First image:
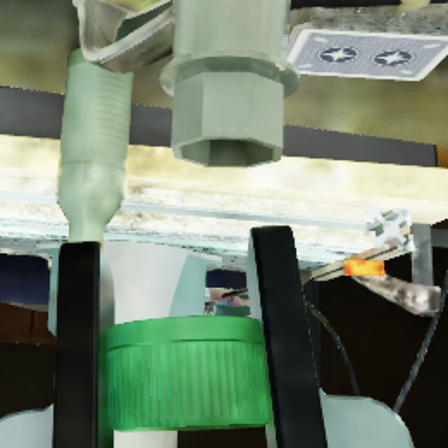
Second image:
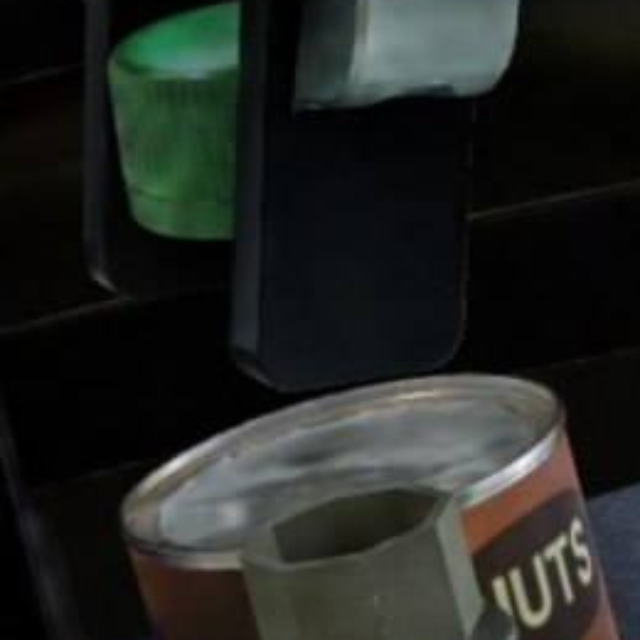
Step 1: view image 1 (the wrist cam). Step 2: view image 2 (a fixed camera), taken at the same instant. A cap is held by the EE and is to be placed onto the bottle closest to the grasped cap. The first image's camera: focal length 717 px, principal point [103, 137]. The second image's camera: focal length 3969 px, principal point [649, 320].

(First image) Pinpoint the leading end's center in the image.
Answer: [182, 326]

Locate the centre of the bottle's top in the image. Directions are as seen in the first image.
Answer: [226, 153]

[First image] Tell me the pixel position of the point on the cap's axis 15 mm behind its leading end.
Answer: [189, 423]

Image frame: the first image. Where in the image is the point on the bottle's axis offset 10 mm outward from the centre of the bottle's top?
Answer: [225, 206]

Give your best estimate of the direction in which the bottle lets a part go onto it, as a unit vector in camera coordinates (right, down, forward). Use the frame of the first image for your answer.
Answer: [0.08, -0.95, 0.30]

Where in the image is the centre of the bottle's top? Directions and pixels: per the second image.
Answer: [346, 525]

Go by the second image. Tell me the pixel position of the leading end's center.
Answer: [268, 191]

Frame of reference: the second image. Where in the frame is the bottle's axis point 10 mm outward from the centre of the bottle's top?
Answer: [319, 428]

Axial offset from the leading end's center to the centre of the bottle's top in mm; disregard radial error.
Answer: 32 mm

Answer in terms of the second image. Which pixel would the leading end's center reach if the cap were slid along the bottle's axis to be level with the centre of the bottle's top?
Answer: [351, 498]

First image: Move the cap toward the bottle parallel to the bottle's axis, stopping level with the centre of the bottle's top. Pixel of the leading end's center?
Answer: [190, 145]

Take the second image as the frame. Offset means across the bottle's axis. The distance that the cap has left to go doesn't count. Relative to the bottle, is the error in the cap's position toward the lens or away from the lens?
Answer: Away from the lens

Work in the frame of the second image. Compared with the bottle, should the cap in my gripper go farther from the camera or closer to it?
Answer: It should go closer to the camera.

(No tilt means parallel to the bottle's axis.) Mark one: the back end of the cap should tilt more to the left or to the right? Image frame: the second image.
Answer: left

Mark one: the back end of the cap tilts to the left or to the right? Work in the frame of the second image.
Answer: right

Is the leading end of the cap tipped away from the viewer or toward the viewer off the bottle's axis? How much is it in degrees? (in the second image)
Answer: Away, 5°

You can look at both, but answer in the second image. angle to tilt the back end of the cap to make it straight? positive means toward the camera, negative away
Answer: -5°

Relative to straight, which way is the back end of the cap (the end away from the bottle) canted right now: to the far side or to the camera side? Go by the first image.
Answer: Camera side

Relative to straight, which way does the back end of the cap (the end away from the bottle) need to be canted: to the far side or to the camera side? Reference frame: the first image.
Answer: Far side
